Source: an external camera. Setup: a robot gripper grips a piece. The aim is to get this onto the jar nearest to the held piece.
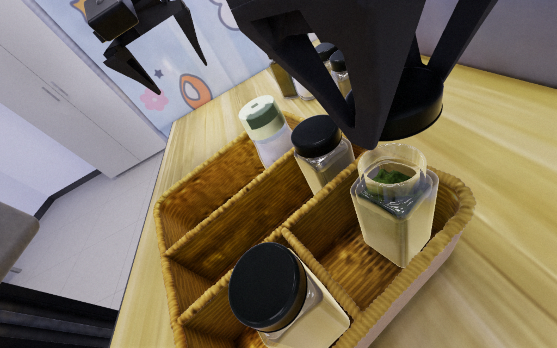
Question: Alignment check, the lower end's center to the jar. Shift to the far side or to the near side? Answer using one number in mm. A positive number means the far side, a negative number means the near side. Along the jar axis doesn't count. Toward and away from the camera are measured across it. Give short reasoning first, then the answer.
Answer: Lower end at (390, 113), jar at (389, 162)
Gap along the axis ≈ 32.5 mm
Pushed straight on, it lands at (393, 156)
Its miss has a component of 5.8 px to the far side
Scale that way ≈ 1.17 px/mm
Offset = 5.8 / 1.17 = 5.0 mm
Final answer: -5.0

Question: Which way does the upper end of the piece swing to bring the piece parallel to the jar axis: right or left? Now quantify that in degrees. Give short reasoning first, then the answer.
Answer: Lower end at (390, 113)
10 mm back along its center line: (388, 96)
If it were straight, that would be at (389, 96)
The difference has a component of 0.1 px left
At about 2.33 px/mm, that's 0.1 / 2.33 = 0.0 mm
Its upper end leans asin(0.0 / 10) = 0° that way
Final answer: 0°

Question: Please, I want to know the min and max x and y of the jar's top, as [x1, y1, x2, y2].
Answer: [357, 141, 426, 187]

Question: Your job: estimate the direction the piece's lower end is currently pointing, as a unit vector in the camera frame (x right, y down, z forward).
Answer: [0.40, 0.64, 0.65]

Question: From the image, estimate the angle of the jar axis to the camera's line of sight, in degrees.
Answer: 43°
